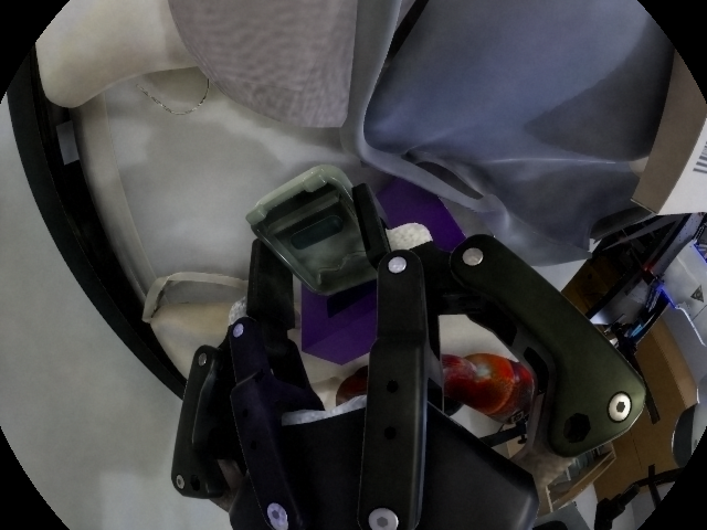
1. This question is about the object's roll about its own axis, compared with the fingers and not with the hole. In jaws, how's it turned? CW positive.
+5°
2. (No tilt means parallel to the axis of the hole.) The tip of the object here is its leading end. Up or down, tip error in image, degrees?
Down 13°
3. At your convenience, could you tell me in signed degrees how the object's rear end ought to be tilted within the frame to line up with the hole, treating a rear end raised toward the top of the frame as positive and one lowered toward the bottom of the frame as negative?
-13°
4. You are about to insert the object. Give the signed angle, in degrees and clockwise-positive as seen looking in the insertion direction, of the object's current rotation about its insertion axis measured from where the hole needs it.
+5°
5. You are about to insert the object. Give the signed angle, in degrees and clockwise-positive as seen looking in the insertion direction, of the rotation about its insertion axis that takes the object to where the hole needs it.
-5°
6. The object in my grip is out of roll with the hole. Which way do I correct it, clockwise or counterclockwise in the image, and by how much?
Counterclockwise, by 5°.
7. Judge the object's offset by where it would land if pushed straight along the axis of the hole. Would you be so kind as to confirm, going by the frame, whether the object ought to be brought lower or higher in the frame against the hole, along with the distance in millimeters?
Lower, 3 mm
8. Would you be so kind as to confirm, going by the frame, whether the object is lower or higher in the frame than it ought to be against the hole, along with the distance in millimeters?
Higher, 3 mm
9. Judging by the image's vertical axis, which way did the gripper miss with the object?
Up
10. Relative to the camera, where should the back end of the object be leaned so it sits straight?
Away from the camera
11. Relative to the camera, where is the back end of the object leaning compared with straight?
Toward the camera
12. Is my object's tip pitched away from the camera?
Yes.
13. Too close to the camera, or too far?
Too far.
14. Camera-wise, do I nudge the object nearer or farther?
nearer
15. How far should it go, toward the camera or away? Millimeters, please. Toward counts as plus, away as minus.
+2 mm
